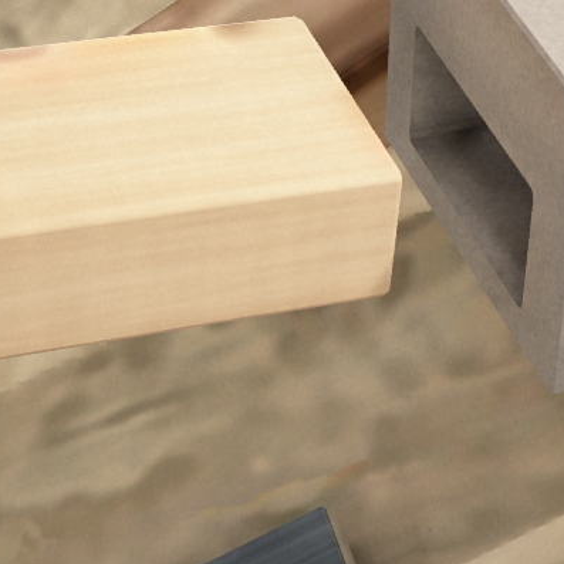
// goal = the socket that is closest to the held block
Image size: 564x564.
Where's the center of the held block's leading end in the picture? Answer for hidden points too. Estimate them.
(345, 151)

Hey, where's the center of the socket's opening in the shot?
(467, 164)

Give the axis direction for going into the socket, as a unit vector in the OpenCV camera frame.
[0.91, -0.21, 0.36]

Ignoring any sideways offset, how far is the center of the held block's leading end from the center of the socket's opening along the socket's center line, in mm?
20 mm

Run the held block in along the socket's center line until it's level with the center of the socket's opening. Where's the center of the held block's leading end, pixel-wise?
(459, 129)

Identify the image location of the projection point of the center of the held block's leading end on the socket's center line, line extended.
(354, 187)

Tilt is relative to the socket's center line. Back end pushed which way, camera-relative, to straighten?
Away from the camera.

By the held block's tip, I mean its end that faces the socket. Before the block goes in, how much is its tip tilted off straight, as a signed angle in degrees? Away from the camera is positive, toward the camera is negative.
+2°

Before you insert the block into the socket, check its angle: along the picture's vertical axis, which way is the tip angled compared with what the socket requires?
Down

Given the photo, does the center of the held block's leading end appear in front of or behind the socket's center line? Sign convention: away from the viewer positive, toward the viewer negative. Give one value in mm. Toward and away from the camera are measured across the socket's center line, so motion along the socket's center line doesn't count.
1
